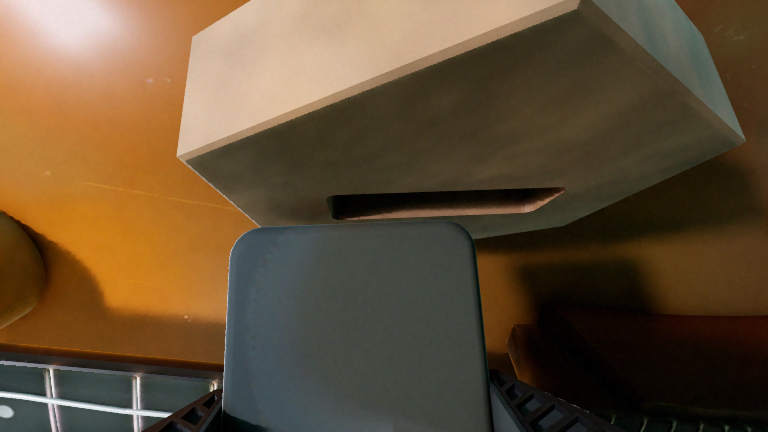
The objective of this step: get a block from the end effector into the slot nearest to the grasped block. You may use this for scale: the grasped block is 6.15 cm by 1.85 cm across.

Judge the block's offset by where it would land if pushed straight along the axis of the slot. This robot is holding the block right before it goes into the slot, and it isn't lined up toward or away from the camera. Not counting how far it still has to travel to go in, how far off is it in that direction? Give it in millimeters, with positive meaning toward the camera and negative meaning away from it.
+6.9 mm

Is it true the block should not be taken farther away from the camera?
No

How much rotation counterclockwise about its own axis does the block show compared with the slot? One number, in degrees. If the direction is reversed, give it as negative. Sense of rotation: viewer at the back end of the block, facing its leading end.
1

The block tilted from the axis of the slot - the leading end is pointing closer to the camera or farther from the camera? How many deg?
5 degrees closer

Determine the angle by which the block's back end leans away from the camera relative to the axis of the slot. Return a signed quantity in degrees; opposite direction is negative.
5
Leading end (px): [355, 227]
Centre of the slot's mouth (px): [441, 205]
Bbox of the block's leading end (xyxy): [241, 217, 462, 236]
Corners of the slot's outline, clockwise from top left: [324, 195], [572, 186], [531, 212], [332, 220]
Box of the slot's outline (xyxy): [324, 186, 572, 220]
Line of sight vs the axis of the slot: 72 degrees
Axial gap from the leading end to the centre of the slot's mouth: 6.7 mm
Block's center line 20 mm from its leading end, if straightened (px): [357, 302]
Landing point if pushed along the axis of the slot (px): [354, 204]
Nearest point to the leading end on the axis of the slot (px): [444, 227]
